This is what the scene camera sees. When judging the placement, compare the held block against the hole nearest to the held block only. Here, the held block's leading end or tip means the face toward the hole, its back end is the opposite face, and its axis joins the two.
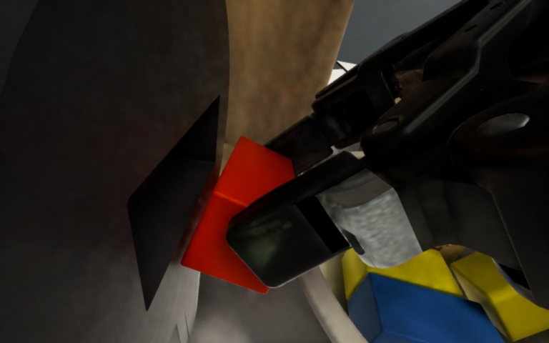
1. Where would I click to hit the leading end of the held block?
[217, 183]

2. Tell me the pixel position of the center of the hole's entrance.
[193, 172]

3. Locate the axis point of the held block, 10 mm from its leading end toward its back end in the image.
[241, 193]

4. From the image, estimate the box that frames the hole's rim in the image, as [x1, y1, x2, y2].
[126, 94, 220, 313]

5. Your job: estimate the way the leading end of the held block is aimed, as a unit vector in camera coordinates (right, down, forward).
[-0.89, -0.41, -0.18]

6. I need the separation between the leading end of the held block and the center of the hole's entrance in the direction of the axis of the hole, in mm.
4.1

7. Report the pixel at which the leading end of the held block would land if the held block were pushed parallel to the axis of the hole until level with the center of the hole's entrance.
[206, 181]

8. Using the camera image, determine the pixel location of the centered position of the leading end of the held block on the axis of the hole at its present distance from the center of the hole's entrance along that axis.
[208, 175]

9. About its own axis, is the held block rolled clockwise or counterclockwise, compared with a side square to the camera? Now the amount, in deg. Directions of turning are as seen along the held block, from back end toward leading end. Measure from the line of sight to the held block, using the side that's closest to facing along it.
28° counterclockwise

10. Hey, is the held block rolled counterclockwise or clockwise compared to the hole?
clockwise

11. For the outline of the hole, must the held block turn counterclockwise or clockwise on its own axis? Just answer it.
counterclockwise

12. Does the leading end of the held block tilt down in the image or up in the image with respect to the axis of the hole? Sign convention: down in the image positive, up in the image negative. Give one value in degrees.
-14

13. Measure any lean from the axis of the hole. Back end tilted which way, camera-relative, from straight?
Away from the camera.

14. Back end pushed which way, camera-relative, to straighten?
Toward the camera.

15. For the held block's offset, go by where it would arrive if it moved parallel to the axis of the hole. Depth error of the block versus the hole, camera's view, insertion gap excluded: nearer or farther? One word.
farther

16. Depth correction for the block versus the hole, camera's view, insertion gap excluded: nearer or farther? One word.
nearer
